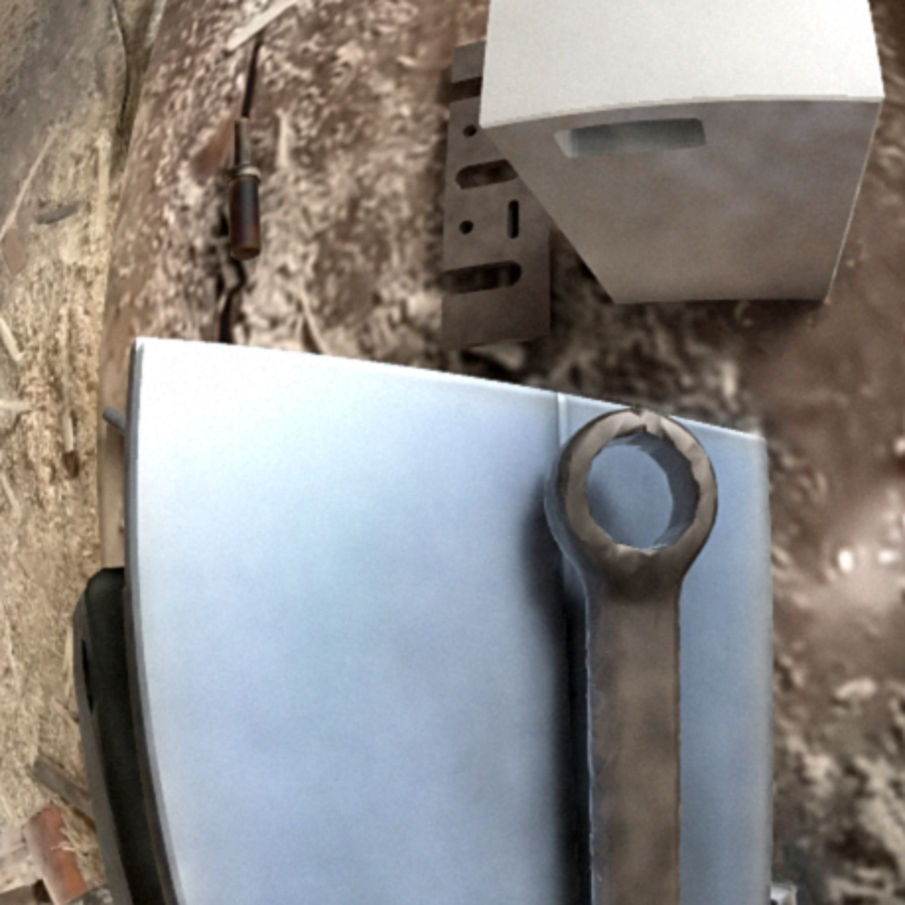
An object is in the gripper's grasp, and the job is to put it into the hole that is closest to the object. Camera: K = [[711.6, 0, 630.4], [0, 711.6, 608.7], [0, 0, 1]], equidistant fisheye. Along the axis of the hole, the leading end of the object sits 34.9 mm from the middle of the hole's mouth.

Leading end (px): [632, 413]
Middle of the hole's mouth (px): [630, 138]
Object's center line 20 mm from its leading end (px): [631, 623]
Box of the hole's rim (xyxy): [550, 116, 707, 160]
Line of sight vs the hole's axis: 60°
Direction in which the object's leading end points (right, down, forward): [0.01, -1.00, -0.01]
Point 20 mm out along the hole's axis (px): [631, 292]
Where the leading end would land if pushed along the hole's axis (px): [630, 101]
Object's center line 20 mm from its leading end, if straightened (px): [634, 621]
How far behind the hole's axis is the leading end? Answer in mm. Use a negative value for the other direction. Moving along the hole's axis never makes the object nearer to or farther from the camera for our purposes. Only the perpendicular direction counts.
-8.2
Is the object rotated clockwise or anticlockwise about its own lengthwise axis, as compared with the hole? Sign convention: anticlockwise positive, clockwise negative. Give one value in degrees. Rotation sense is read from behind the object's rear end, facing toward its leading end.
-32
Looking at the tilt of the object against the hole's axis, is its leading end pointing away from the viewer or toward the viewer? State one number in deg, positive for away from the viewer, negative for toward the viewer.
+7
